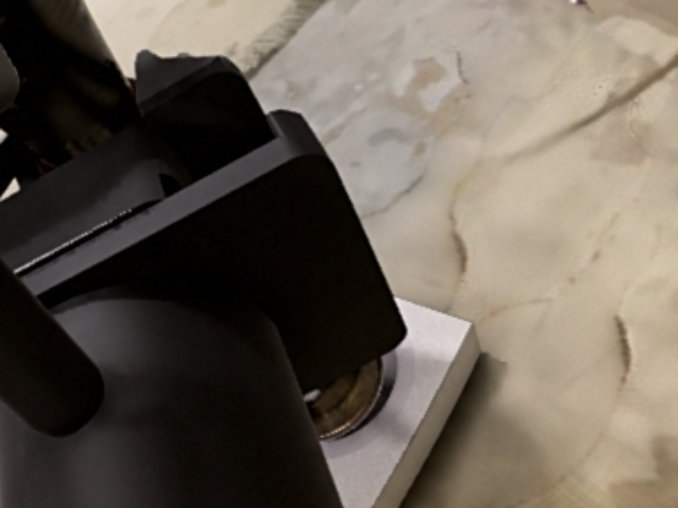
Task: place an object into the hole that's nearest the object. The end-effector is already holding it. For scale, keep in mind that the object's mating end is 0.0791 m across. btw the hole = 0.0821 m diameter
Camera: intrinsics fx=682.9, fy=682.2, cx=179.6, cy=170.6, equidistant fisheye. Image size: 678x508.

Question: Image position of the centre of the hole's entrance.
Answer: (325,372)

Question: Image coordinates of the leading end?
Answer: (314,375)

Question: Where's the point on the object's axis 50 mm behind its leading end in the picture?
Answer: (285,343)

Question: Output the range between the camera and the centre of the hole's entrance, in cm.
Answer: 38.6 cm

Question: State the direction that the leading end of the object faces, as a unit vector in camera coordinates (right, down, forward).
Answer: [0.44, 0.56, 0.70]

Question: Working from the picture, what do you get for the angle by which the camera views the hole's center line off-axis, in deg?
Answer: 29°

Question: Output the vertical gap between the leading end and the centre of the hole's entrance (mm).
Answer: 5.7 mm

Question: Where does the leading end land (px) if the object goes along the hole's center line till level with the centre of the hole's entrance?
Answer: (317,379)

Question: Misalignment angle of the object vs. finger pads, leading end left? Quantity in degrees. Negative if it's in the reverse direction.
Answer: -1

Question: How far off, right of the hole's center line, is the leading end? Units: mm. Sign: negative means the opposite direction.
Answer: -5.0

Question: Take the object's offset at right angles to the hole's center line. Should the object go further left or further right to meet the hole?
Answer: right

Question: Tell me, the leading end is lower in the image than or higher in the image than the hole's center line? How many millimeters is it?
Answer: lower, 2.6 mm

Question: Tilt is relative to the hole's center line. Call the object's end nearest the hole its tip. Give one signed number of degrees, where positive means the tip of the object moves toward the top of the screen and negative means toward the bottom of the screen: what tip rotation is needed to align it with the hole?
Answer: -5

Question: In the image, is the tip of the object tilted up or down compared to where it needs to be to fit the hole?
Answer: up

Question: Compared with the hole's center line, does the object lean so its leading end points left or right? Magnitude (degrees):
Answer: left, 1°

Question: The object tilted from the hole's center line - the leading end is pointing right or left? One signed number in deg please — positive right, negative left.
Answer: -1
